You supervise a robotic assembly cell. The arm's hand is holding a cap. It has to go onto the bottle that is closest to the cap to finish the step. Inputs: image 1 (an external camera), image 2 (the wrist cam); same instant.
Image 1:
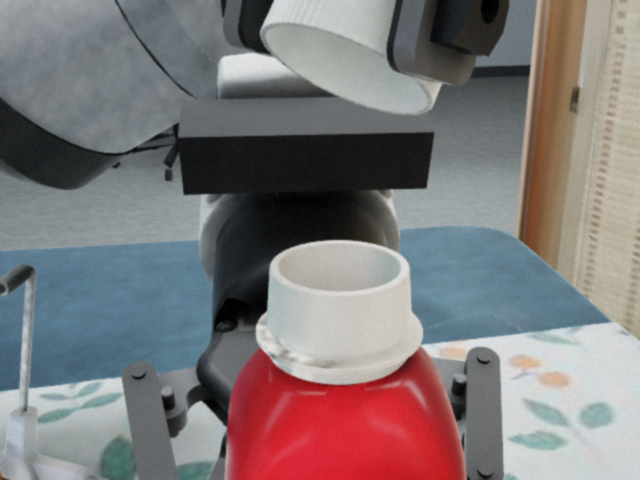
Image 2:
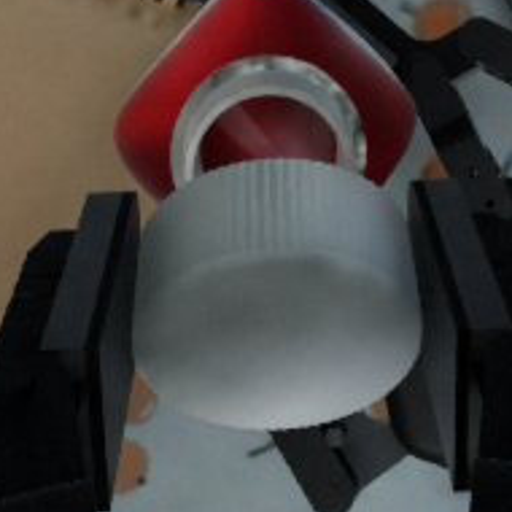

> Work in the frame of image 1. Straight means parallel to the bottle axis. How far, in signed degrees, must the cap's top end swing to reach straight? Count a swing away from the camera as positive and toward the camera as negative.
-28°
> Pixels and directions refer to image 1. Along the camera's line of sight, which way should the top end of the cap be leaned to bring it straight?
Toward the camera
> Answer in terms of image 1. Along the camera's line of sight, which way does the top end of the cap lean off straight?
Away from the camera
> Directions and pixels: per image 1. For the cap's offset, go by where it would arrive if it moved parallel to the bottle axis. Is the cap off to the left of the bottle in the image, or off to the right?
It's off to the right.
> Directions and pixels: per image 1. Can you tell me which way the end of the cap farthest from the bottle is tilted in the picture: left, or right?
Right
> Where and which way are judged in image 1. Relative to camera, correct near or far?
Near
